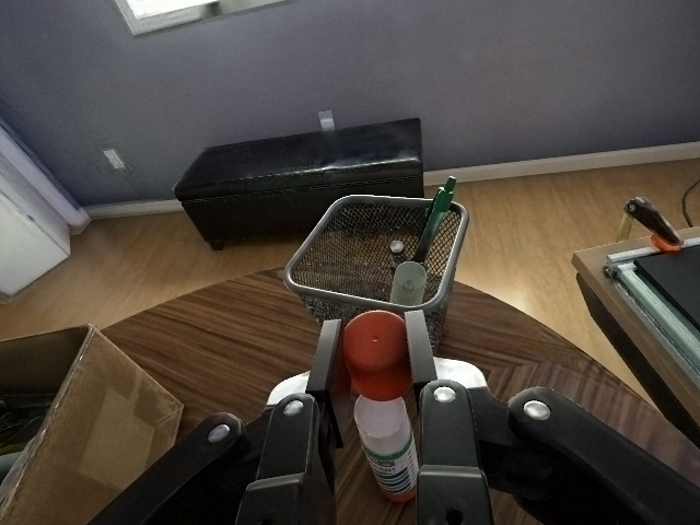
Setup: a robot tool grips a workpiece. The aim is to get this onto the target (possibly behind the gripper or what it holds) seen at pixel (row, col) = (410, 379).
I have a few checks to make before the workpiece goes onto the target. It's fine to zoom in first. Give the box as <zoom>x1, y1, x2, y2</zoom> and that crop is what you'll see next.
<zoom>320, 320, 490, 490</zoom>
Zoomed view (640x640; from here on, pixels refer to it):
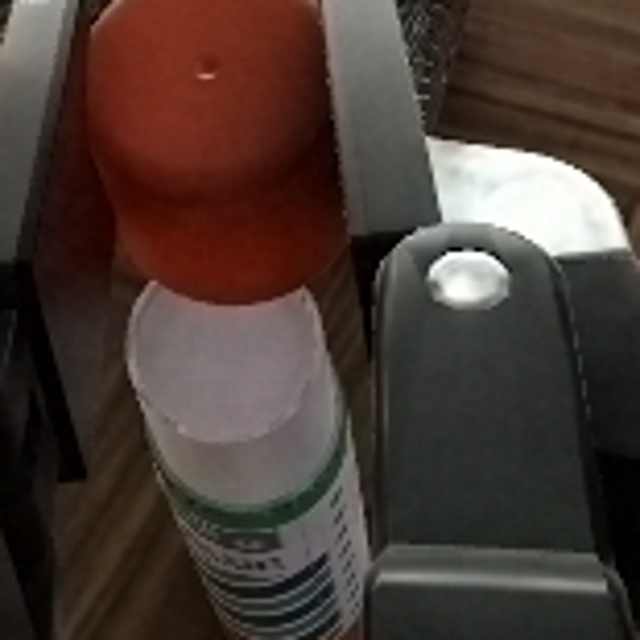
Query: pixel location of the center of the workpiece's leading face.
x=235, y=183
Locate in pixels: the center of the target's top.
x=223, y=339
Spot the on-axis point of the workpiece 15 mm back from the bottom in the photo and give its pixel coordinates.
x=215, y=104
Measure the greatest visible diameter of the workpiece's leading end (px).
254
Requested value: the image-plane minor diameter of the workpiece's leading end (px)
231
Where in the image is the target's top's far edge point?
x=201, y=248
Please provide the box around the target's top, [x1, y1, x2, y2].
[125, 246, 323, 443]
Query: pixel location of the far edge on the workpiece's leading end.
x=207, y=78
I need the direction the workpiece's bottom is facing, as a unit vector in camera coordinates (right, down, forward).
[0.19, 0.70, 0.69]
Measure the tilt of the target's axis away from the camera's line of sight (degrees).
25
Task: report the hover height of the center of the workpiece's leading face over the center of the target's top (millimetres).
29.8
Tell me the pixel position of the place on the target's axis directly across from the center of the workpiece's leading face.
x=187, y=213
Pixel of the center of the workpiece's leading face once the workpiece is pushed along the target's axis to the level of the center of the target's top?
x=264, y=312
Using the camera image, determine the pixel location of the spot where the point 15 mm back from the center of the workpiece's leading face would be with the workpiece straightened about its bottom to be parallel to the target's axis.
x=217, y=102
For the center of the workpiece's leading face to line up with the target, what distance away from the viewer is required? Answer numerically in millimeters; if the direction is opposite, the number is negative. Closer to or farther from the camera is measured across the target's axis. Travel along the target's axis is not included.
-1.9
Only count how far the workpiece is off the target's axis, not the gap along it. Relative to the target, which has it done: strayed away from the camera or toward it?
away
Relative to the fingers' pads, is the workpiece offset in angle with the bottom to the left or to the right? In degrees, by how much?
1° left
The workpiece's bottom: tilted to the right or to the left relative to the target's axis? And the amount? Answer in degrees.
1° right
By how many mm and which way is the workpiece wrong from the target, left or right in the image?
5.5 mm right
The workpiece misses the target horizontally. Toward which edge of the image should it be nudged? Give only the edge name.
left
